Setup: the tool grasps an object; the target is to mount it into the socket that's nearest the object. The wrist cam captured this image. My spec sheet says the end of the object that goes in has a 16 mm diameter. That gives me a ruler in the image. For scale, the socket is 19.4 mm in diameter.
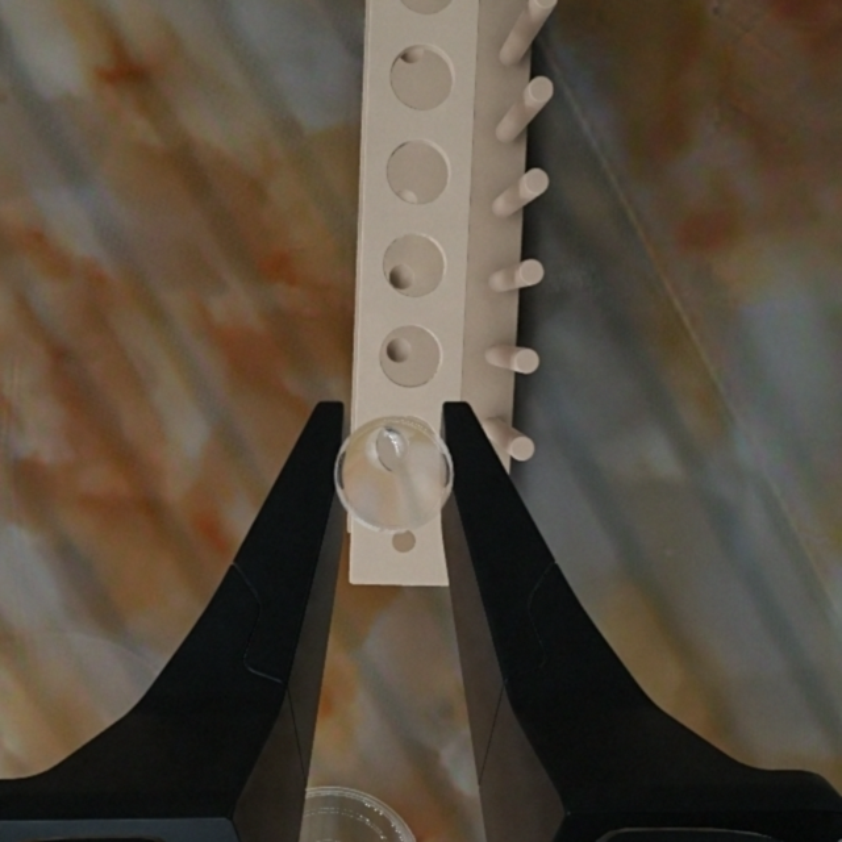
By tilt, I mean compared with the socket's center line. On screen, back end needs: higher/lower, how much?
Lower, 6°
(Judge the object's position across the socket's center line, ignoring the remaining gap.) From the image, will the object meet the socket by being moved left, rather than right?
No
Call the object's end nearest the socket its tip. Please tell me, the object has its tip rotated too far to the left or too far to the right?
Too far to the right.
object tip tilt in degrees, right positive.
2
